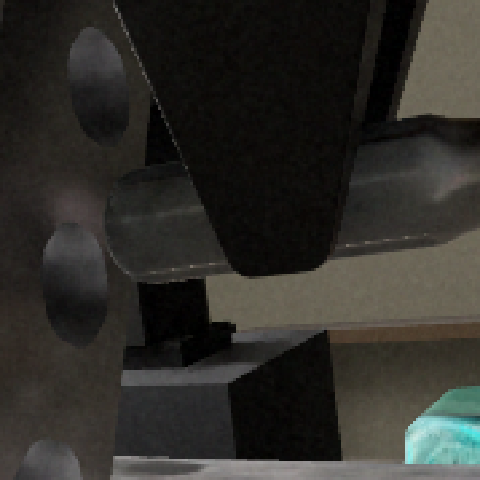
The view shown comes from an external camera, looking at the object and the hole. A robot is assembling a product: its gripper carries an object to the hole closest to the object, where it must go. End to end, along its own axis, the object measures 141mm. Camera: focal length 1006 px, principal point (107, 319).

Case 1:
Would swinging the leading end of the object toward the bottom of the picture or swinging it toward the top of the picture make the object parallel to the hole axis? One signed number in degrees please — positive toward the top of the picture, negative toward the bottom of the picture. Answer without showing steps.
1

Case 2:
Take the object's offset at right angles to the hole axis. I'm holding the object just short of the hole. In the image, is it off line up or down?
up

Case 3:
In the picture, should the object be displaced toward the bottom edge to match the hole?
Yes

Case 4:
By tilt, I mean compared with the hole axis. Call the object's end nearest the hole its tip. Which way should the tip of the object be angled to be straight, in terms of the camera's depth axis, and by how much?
Away from the camera, 6°

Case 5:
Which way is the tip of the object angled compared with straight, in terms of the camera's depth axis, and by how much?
Toward the camera, 6°

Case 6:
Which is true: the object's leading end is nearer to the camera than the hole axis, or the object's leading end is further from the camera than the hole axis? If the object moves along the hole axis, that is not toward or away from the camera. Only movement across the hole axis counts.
further

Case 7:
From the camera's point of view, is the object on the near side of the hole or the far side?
The far side.
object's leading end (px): (116, 228)
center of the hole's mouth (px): (76, 284)
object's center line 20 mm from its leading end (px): (265, 209)
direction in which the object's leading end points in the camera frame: [-0.90, 0.08, 0.43]
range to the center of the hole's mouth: 12.6 cm
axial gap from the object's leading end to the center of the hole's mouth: 2.7 mm
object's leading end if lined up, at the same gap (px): (94, 283)
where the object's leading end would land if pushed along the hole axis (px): (99, 230)
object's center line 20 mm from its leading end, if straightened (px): (260, 211)
